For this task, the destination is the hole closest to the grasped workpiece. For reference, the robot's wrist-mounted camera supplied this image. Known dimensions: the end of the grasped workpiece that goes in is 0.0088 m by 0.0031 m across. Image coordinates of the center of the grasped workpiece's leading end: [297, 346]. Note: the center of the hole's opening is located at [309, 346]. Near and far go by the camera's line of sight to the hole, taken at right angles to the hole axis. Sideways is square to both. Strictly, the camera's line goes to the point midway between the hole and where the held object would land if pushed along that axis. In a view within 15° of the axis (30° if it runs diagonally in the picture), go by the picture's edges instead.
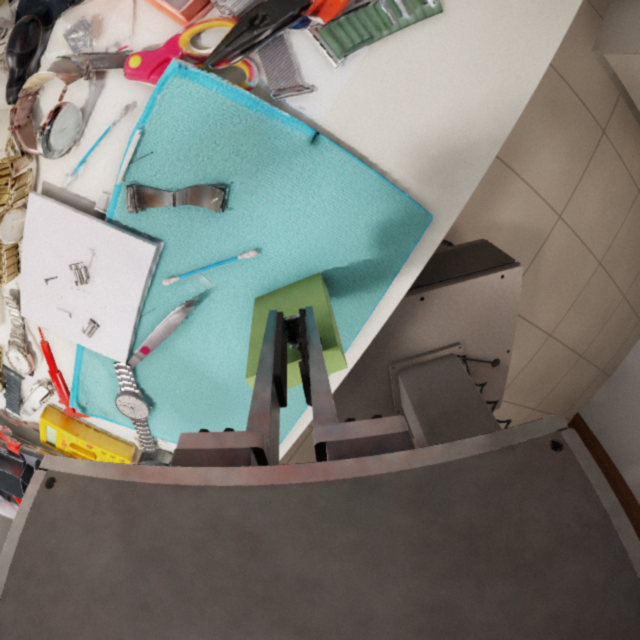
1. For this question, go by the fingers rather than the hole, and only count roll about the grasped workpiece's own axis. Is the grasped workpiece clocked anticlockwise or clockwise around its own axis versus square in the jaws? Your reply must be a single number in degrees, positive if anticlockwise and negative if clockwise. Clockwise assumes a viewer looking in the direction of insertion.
6

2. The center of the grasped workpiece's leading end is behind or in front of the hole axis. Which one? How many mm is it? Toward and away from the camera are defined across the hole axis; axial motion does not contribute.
Behind, 3 mm

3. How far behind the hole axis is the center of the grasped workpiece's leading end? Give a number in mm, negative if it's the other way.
3
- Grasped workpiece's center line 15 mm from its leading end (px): [290, 323]
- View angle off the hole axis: 54°
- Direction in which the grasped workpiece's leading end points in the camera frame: [0.19, 0.81, 0.56]
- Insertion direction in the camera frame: [0.36, 0.76, 0.55]
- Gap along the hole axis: 1 mm
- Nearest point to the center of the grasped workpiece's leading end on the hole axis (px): [308, 344]
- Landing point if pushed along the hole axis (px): [298, 348]
